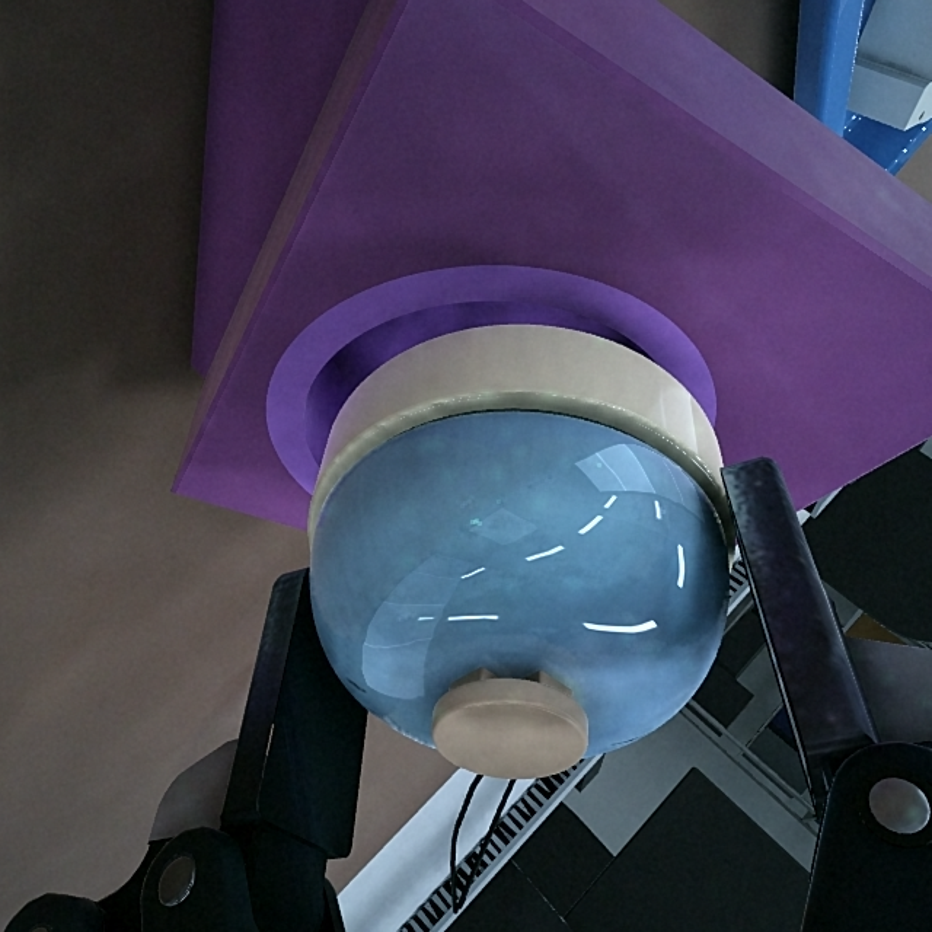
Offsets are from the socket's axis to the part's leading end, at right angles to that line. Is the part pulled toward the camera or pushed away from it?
pulled
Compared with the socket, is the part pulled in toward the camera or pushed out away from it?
Pulled in
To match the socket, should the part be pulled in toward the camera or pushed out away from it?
Pushed out
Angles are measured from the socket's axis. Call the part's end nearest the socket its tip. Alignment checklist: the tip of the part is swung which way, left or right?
right
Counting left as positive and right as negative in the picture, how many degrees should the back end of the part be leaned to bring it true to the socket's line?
-3°
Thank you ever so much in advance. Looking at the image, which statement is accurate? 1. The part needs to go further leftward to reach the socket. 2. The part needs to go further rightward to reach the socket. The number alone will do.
1
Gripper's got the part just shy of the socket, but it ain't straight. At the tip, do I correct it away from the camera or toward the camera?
Toward
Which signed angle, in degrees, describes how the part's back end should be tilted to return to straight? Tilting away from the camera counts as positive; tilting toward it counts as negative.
+13°
